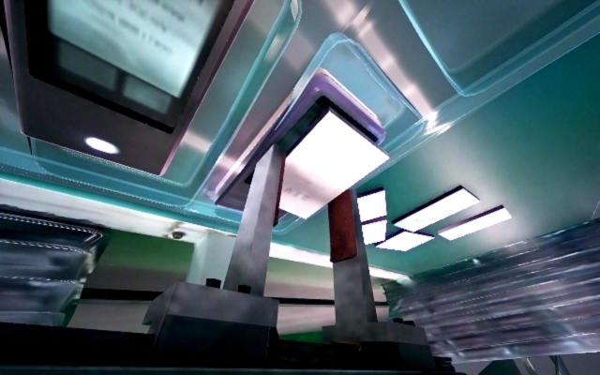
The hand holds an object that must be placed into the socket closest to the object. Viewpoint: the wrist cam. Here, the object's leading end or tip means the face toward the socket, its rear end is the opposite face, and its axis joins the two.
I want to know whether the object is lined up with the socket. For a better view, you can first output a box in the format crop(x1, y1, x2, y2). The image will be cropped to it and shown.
crop(210, 20, 490, 300)
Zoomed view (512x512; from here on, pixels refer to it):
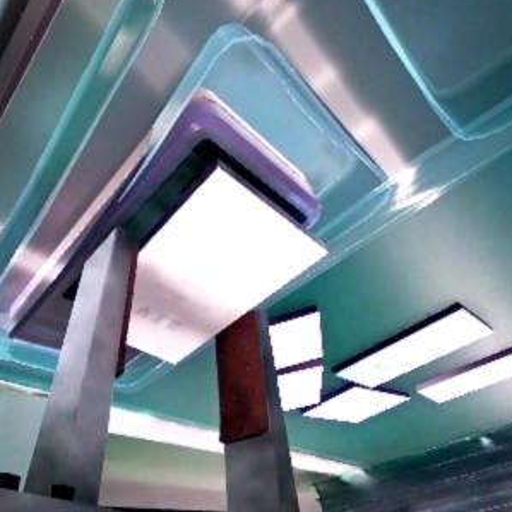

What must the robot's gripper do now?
Swing the object's rear end 5° to the right and 6° away from the viewer, pivoting on its leading end. Shift the object 2.6 mm to the left and 2.7 mm toward the viewer. Then push it straight in.

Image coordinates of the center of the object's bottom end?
[190, 279]

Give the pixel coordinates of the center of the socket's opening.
[177, 259]

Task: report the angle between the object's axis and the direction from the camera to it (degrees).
44°

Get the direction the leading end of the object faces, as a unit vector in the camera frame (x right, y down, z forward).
[-0.03, -0.74, 0.67]

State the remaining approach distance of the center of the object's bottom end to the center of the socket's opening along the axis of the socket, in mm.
6.8 mm

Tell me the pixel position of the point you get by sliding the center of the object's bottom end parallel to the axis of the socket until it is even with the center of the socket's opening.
[186, 263]
